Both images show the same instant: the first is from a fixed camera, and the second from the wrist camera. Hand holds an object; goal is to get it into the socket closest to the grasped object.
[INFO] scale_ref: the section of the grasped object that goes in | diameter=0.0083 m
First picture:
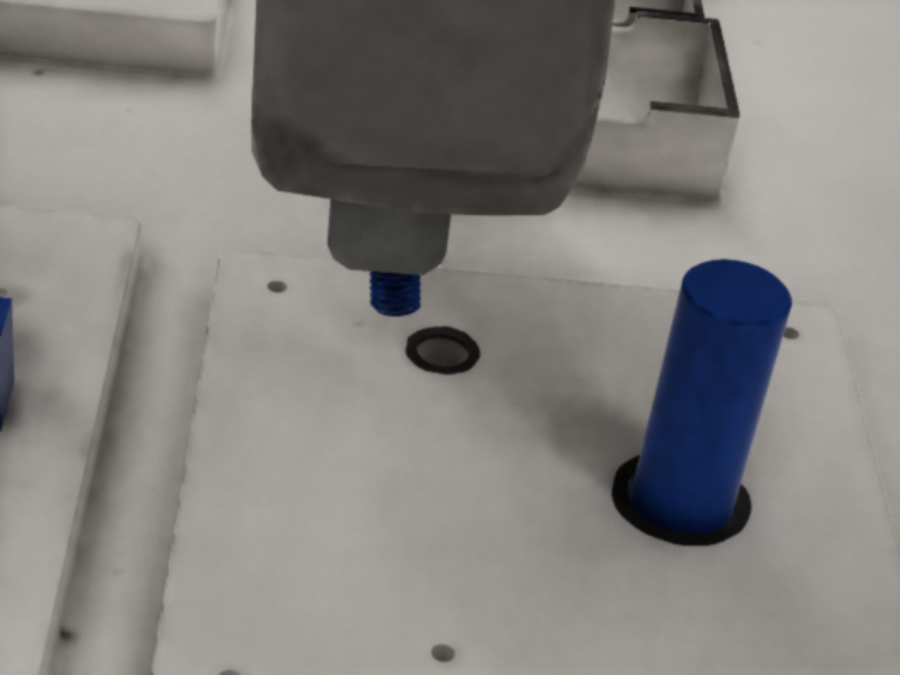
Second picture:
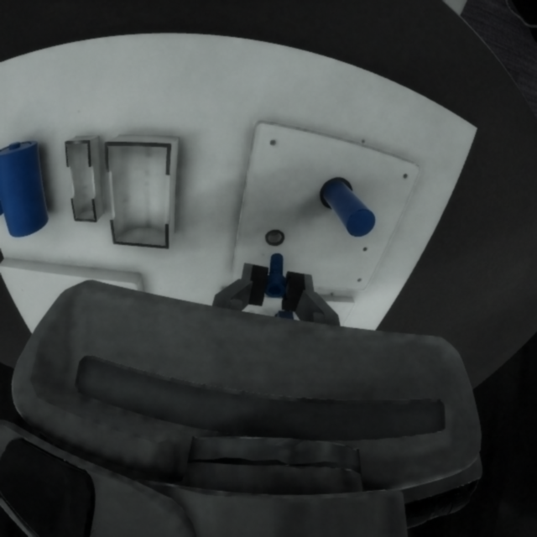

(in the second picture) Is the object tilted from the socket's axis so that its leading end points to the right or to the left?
Right

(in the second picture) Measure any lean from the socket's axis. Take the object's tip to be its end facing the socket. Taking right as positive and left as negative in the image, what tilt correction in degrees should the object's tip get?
-9.9°

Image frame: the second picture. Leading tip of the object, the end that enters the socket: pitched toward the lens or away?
Toward the lens

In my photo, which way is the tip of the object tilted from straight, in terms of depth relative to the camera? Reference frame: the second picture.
Toward the camera

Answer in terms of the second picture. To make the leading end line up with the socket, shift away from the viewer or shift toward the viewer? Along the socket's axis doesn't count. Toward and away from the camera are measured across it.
Toward

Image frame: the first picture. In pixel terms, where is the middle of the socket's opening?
(442, 350)

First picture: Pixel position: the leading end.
(395, 304)

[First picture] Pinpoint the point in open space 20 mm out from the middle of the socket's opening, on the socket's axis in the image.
(456, 253)

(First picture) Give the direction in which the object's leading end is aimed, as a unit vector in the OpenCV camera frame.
[0.01, 0.87, 0.50]

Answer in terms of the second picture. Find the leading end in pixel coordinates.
(277, 258)

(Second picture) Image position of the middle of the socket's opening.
(274, 237)

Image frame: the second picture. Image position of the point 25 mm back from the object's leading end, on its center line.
(275, 286)

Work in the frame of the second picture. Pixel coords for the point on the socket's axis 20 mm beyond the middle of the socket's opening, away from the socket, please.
(278, 255)

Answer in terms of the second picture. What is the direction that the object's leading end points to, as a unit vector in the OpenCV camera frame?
[0.06, -0.69, 0.72]

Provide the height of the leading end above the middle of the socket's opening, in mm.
10.1 mm

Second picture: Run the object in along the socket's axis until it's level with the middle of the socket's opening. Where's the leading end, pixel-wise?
(275, 249)

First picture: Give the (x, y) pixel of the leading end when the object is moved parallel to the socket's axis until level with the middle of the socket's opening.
(389, 352)
